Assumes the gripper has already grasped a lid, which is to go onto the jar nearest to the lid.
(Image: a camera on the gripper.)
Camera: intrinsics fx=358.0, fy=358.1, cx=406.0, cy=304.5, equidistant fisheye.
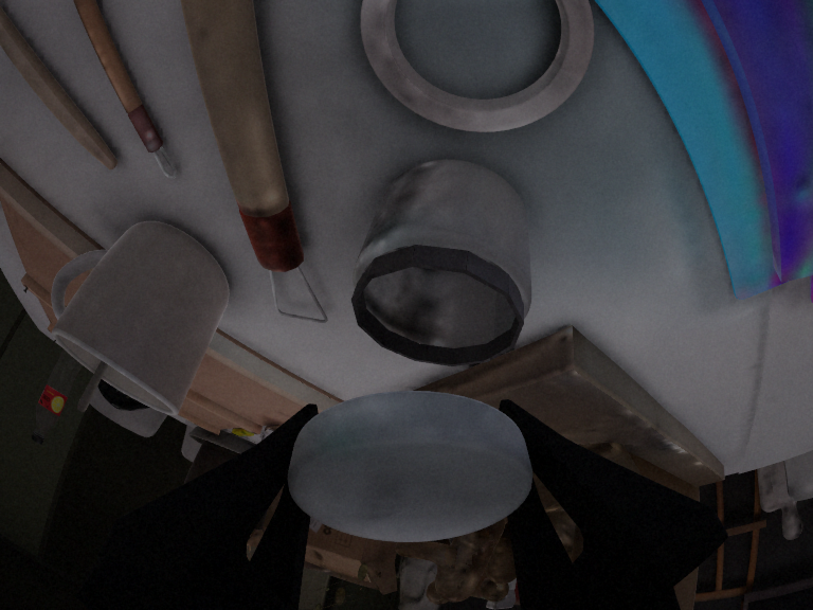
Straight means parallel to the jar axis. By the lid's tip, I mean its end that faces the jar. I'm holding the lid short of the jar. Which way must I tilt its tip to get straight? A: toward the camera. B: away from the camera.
A

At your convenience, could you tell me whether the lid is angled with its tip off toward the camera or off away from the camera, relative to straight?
Away

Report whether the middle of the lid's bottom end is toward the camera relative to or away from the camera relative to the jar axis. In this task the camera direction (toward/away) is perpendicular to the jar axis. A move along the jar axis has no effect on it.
Away

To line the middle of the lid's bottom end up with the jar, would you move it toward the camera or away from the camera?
Toward

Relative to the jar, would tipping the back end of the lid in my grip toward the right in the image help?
No

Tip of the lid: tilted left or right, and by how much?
Left by 10°

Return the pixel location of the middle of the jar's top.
(435, 324)

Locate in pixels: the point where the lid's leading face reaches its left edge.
(294, 458)

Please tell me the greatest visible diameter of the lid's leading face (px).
230 px

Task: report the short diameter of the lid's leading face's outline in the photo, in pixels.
123 px

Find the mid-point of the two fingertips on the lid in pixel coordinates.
(407, 419)

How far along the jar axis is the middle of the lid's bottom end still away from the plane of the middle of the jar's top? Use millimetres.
44.6 mm

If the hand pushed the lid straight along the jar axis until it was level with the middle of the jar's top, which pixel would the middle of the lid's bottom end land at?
(436, 328)

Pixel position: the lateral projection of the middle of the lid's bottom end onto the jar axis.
(408, 466)
